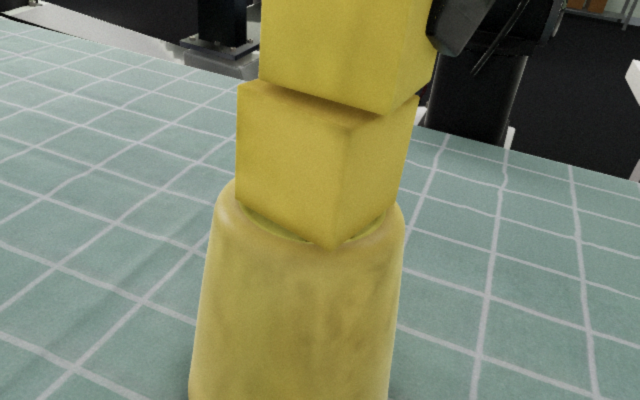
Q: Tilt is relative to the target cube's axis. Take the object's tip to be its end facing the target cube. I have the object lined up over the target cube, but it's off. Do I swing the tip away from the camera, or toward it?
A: Away from the camera.

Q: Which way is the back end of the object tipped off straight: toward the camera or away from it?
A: The back end is tipped away from the camera.

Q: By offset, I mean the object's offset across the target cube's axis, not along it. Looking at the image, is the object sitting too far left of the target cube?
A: No

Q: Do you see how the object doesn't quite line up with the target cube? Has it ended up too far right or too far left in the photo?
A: It's ended up too far right.

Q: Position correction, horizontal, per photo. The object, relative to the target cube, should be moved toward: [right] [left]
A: Left

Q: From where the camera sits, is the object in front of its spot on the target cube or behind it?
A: behind

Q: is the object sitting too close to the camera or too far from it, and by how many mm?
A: too far from the camera, 3.7 mm
